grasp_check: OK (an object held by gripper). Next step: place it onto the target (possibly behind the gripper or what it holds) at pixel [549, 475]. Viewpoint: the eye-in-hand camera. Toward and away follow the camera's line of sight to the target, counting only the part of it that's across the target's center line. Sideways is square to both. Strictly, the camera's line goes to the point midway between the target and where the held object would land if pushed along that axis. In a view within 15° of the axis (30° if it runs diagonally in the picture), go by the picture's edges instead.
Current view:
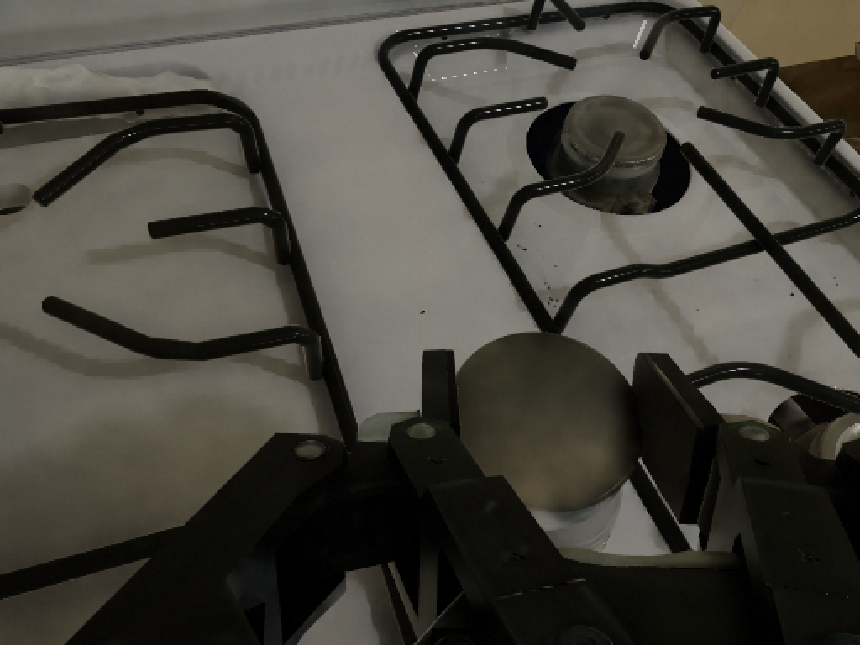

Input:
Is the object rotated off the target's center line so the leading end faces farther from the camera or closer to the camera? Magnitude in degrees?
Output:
5 degrees farther
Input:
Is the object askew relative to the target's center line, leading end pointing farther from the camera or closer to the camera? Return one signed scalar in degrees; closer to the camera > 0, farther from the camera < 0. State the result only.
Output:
-5
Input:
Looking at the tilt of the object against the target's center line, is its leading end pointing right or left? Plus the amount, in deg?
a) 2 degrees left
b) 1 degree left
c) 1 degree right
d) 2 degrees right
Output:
d
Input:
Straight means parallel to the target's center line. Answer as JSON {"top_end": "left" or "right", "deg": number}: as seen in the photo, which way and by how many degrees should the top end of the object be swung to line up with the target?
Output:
{"top_end": "right", "deg": 2}
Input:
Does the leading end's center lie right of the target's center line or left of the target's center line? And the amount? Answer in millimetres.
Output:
7.3 mm left
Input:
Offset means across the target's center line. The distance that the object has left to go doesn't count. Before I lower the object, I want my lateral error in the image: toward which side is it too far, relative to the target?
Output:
The left.
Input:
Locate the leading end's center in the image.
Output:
(535, 438)
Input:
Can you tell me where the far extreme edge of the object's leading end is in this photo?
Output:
(574, 370)
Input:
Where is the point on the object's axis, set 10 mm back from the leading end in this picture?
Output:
(542, 421)
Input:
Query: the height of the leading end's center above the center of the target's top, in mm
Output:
11.7
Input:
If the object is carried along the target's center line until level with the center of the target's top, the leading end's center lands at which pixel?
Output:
(524, 459)
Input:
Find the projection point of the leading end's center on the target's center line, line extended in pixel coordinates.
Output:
(561, 454)
